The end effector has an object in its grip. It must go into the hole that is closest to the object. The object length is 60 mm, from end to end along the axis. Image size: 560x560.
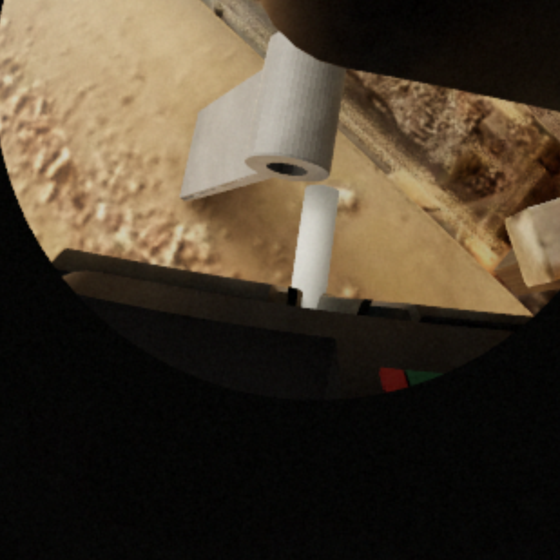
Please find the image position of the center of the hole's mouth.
(286, 169)

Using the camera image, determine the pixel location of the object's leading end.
(322, 190)

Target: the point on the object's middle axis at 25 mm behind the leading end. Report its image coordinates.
(307, 298)

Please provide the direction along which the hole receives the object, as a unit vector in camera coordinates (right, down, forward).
[0.13, -0.95, 0.29]

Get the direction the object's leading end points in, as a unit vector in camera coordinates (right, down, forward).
[0.12, -0.94, 0.33]

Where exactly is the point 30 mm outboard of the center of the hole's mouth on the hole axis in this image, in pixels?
(264, 303)

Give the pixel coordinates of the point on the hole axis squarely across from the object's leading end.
(285, 179)

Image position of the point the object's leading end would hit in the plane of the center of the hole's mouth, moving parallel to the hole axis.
(323, 179)

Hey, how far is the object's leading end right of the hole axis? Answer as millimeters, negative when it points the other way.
8.6

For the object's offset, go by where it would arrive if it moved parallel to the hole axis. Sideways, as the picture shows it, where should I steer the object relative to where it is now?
Further left

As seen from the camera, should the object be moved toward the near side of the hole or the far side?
near

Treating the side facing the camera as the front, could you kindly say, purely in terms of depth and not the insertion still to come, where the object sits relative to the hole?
Behind it

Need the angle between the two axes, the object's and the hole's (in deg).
3 degrees
